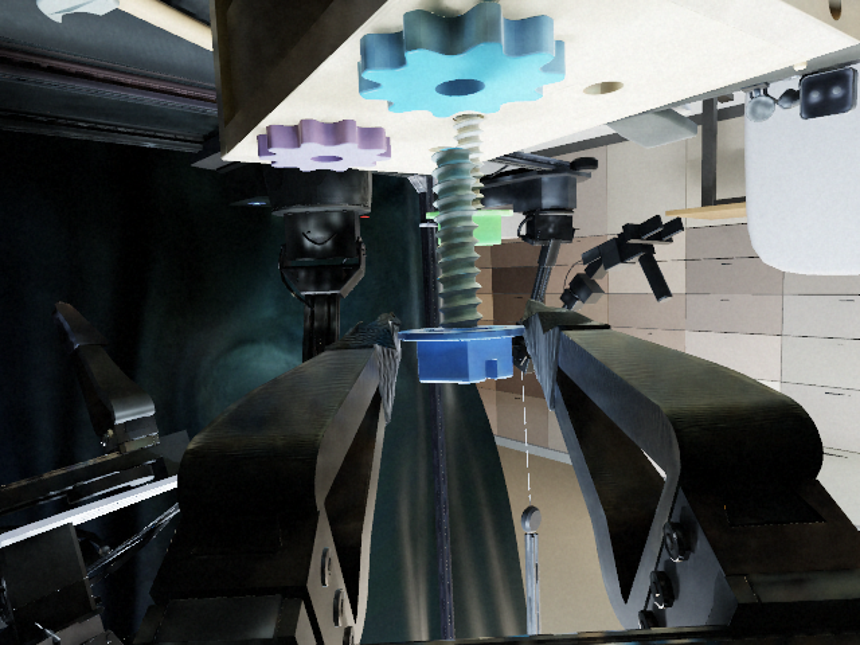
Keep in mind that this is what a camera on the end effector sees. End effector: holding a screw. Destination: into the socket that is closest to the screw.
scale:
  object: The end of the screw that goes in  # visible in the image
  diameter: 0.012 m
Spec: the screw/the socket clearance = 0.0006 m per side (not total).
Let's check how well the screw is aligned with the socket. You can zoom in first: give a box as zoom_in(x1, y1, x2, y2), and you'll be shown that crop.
zoom_in(300, 10, 600, 310)
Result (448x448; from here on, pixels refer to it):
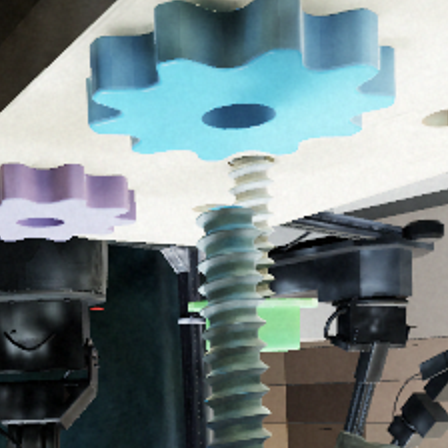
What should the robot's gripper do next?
Swing the screw's back end 4° to the far side, pivoting on its leading end. Move the screw 3.1 mm right and 2.0 mm to the far side. Then slide it straight in.
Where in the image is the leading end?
(225, 212)
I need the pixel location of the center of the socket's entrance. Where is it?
(238, 117)
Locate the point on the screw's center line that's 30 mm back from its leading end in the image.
(233, 381)
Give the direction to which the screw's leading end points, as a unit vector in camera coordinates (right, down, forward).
[-0.05, -1.00, -0.03]
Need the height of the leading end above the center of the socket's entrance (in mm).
16.7 mm
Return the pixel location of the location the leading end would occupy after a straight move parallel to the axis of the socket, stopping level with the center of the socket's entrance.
(220, 114)
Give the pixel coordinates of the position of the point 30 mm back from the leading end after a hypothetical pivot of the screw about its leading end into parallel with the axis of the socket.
(232, 382)
